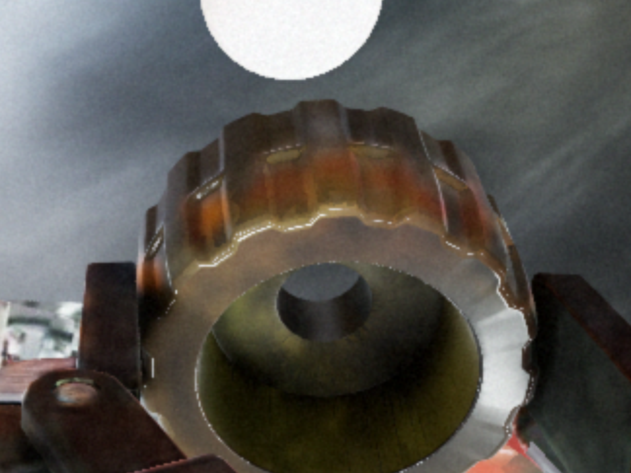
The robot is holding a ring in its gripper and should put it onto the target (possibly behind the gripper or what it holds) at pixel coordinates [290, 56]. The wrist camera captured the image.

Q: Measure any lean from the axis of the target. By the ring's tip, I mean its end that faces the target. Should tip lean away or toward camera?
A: toward
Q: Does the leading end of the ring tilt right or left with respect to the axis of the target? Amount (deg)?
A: 4.5° left
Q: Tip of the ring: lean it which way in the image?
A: Right
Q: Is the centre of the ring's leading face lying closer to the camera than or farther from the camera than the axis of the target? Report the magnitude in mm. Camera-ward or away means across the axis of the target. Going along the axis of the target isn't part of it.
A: 0.4 mm closer
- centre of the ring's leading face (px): [317, 261]
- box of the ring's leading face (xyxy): [138, 97, 500, 401]
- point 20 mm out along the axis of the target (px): [289, 137]
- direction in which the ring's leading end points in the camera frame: [0.05, -0.46, 0.89]
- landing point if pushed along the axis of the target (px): [315, 54]
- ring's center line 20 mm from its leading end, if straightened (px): [318, 369]
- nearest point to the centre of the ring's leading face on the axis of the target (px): [288, 261]
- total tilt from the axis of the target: 27.3°
